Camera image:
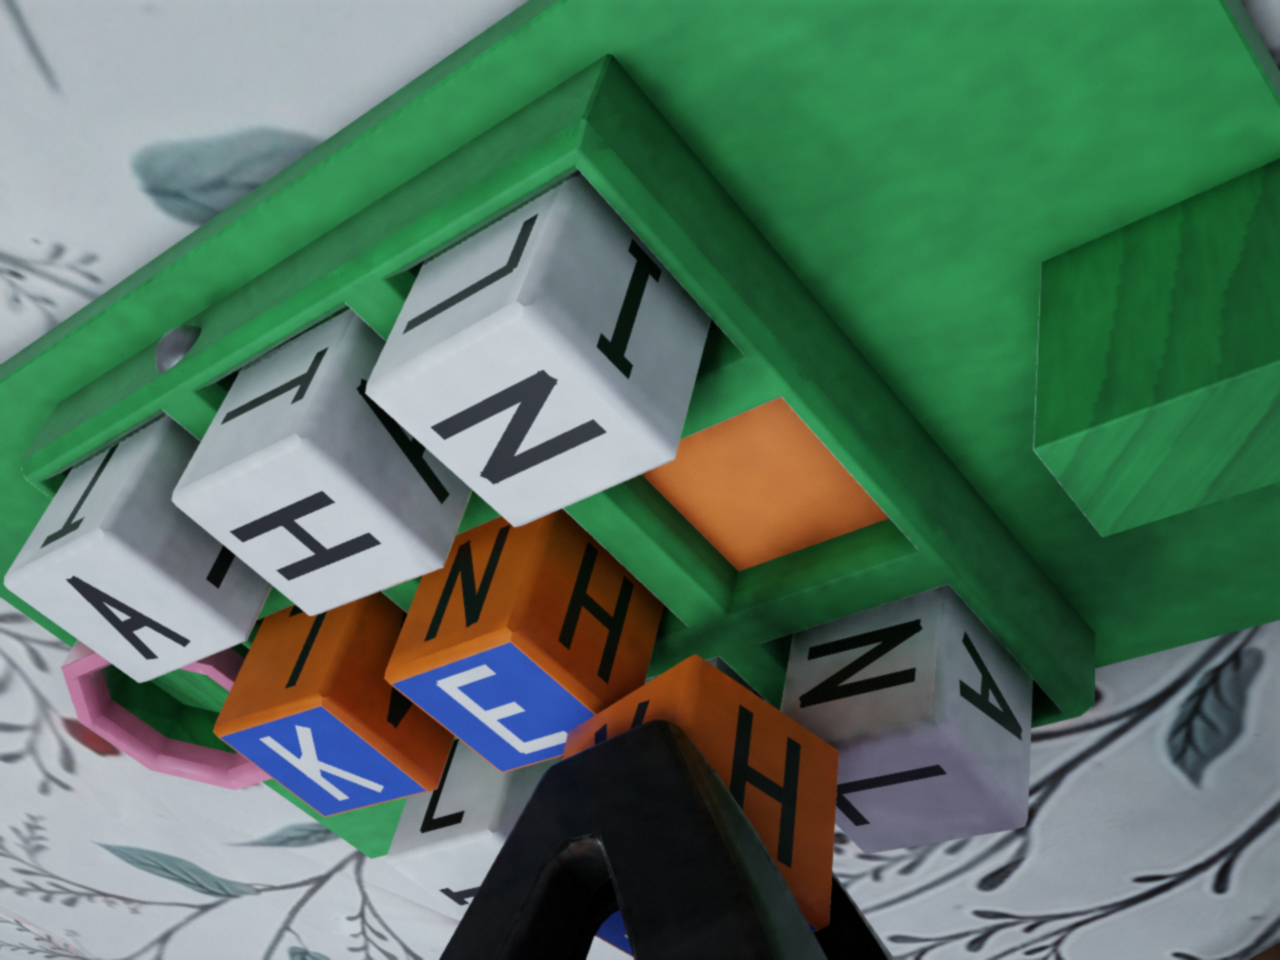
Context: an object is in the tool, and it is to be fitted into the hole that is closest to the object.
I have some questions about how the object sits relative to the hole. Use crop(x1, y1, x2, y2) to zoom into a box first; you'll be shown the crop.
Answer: crop(480, 390, 1050, 960)
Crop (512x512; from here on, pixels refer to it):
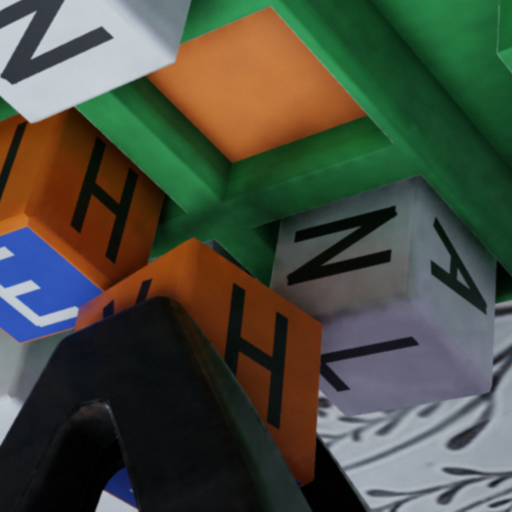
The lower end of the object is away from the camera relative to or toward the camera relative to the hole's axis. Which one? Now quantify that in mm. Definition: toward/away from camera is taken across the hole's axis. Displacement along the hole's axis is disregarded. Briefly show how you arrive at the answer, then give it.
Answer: Leading end at [200, 312], hole at [245, 112]
Gap along the axis ≈ 17.7 mm
Pushed straight in, it lands at [226, 188]
Its miss has a component of 78.1 px away from the camera
Scale that way ≈ 5.53 px/mm
Offset = 78.1 / 5.53 = 14.1 mm
Final answer: away, 14.1 mm
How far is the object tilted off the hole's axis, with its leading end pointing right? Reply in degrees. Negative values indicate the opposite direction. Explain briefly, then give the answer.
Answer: Leading end at [200, 312]
10 mm back along its center line: [189, 388]
If it were straight, that would be at [183, 390]
The difference has a component of 5.5 px right
At about 9.5 px/mm, that's 5.5 / 9.5 = 0.6 mm
Its rear end leans asin(0.6 / 10) = 3° that way, so its leading end points left
Final answer: -3
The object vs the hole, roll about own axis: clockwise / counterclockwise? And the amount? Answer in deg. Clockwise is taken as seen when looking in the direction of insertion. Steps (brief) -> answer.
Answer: Across its leading end, its midline runs from [132, 267] to [265, 354]
Matched to the hole, that would run from [144, 261] to [252, 359]
So it's rolled about 11° counterclockwise
Final answer: counterclockwise, 11 degrees
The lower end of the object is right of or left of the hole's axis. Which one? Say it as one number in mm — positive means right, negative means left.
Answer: -0.4
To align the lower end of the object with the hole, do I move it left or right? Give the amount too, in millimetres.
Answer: right, 0.4 mm
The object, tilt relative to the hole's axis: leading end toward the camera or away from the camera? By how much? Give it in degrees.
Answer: away, 4 degrees
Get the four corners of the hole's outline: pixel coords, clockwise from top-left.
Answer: [100, 80], [270, 8], [391, 145], [224, 201]
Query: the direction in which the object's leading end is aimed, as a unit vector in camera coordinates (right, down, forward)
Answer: [0.14, -0.69, 0.71]
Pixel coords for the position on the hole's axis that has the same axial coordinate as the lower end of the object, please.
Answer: [219, 239]
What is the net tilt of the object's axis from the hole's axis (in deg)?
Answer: 5 degrees
